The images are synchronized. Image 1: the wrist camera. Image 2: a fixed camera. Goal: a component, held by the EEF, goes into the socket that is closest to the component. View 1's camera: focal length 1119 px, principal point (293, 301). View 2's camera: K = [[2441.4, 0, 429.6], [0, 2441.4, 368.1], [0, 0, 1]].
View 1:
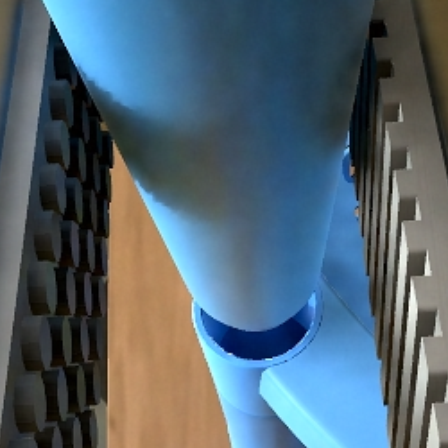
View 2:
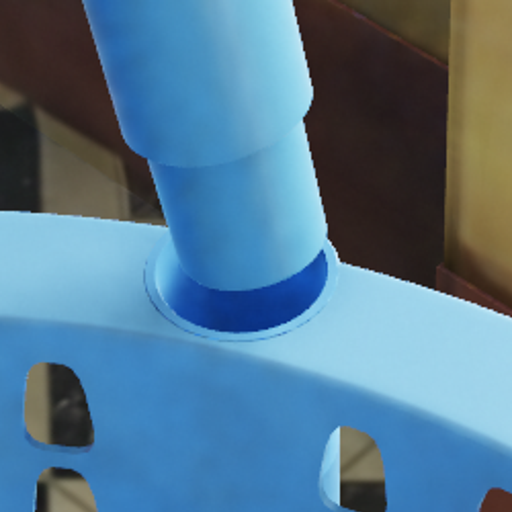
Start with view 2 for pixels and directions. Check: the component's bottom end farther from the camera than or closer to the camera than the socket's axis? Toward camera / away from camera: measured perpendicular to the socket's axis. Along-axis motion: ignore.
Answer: Closer
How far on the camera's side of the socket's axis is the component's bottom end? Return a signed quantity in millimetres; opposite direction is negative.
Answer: 1.7
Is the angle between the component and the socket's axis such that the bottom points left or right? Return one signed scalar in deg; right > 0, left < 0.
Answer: 10
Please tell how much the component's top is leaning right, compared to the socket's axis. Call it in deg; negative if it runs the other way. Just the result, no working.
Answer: -10
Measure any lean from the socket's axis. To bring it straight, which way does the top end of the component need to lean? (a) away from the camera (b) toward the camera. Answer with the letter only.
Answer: b
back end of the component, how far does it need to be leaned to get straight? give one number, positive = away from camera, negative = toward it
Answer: -10°
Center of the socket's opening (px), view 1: (258, 306)
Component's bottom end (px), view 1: (254, 281)
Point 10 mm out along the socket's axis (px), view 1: (254, 283)
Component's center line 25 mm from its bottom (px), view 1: (250, 251)
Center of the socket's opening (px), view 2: (241, 270)
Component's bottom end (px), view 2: (253, 246)
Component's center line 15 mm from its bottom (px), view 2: (224, 136)
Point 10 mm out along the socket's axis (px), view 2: (237, 207)
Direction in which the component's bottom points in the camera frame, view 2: [0.17, 0.77, 0.61]
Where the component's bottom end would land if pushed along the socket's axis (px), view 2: (255, 280)
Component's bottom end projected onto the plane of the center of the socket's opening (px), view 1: (256, 294)
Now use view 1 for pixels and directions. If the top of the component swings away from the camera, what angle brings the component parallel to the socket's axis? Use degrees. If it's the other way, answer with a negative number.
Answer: 14
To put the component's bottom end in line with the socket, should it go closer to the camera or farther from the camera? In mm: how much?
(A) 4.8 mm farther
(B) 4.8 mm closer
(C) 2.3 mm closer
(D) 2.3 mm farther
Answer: C
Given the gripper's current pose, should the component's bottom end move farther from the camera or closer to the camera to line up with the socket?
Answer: Closer
